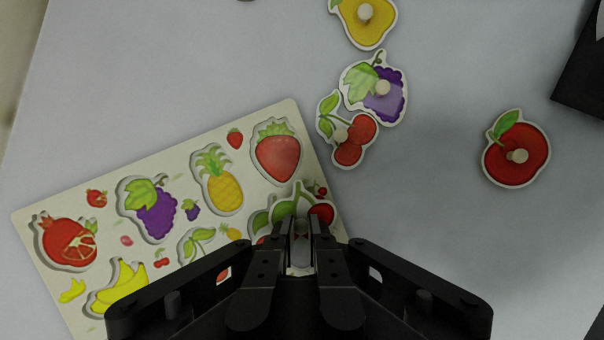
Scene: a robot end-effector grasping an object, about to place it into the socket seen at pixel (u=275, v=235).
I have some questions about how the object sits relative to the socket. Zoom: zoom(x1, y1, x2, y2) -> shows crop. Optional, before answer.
zoom(210, 110, 440, 340)
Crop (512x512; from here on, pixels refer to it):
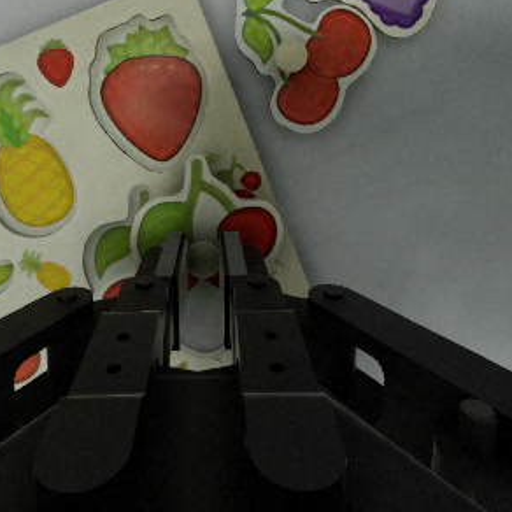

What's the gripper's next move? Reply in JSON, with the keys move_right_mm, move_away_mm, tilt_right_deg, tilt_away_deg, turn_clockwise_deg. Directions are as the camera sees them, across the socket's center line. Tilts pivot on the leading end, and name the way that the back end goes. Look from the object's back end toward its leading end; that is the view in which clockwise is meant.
{"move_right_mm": -19.0, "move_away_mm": 21.6, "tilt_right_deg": 0, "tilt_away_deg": 0, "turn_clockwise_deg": 0}

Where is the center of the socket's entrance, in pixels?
[145, 278]

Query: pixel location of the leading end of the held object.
[199, 256]

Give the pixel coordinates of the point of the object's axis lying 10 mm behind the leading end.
[199, 266]

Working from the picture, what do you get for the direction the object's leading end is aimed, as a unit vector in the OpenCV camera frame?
[0.01, -0.07, 1.00]

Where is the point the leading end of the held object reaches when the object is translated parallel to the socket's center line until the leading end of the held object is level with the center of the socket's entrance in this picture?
[201, 240]

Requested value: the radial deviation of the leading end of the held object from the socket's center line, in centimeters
2.9
